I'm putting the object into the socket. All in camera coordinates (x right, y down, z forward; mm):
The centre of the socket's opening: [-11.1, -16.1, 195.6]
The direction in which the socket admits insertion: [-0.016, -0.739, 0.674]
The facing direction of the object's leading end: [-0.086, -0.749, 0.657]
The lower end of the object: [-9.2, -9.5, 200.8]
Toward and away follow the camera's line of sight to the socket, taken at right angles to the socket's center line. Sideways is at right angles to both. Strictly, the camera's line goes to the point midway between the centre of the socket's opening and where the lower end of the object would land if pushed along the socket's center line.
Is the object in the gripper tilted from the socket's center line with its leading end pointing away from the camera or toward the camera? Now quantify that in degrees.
Toward, 1 degree
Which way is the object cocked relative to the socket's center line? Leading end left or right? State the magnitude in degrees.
Left, 4 degrees
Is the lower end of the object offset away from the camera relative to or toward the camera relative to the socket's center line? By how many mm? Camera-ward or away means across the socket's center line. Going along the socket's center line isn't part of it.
Away, 8.2 mm
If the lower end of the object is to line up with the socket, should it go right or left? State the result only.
Left
